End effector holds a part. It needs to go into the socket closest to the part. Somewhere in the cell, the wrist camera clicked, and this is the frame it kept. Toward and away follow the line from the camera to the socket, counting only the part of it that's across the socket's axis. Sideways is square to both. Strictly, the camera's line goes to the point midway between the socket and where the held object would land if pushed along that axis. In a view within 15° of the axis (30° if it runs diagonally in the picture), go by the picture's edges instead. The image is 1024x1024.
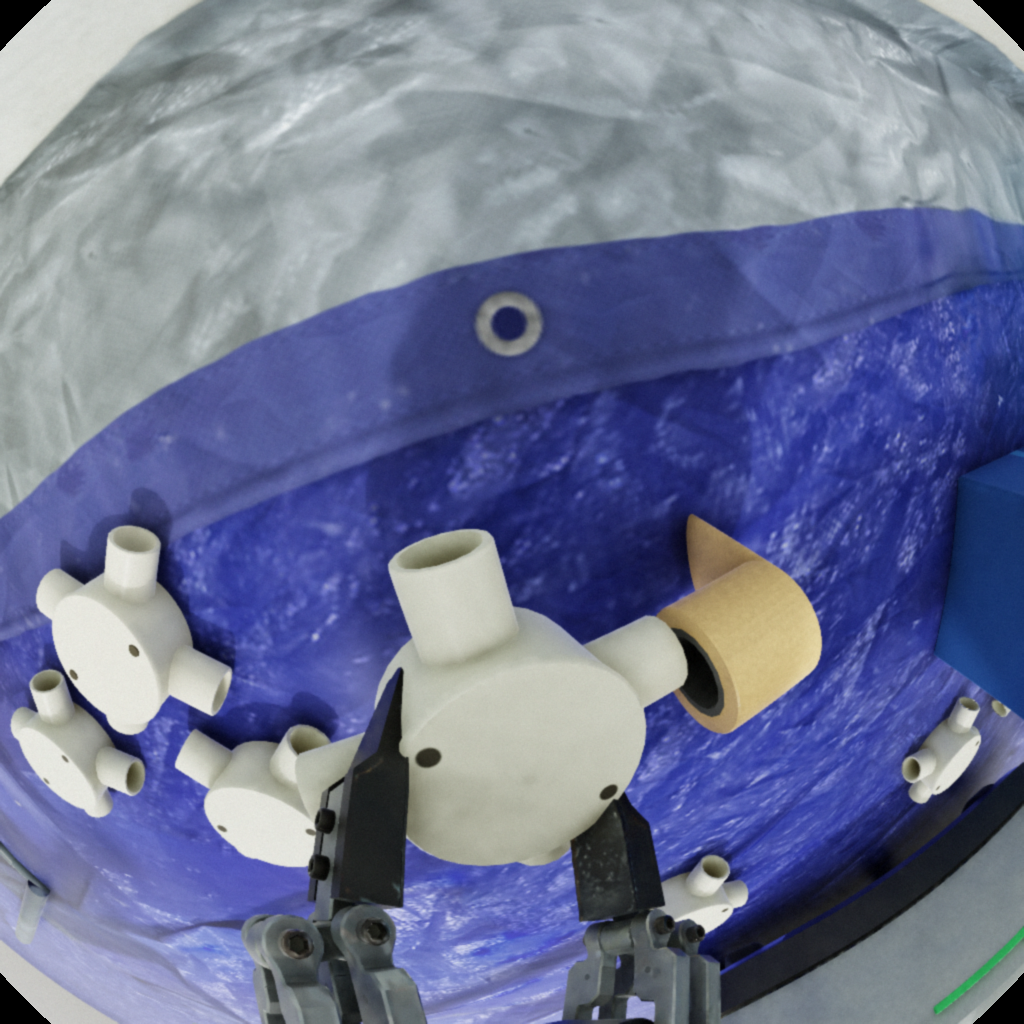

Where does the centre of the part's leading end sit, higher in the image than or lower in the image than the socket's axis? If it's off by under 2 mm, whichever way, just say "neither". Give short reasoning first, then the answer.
Leading end at (663, 651), socket at (692, 673)
Gap along the axis ≈ 4.2 mm
Pushed straight in, it lands at (674, 644)
Its miss has a component of 33.4 px toward the top of the picture
Scale that way ≈ 3.18 px/mm
Offset = 33.4 / 3.18 = 10.5 mm
So: Higher
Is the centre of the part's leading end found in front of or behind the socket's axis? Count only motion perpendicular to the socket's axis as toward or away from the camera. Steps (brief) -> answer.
Leading end at (663, 651), socket at (692, 673)
Gap along the axis ≈ 4.2 mm
Pushed straight in, it lands at (674, 644)
Its miss has a component of 1.9 px away from the viewer
Scale that way ≈ 1.33 px/mm
Offset = 1.9 / 1.33 = 1.4 mm
So: Behind
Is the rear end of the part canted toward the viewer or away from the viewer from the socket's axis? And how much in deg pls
Toward, 4°
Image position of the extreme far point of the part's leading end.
(649, 660)
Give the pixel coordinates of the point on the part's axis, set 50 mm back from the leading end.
(514, 723)
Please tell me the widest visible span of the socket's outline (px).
82 px
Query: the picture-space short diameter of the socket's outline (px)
34 px
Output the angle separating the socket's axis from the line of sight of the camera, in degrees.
66°
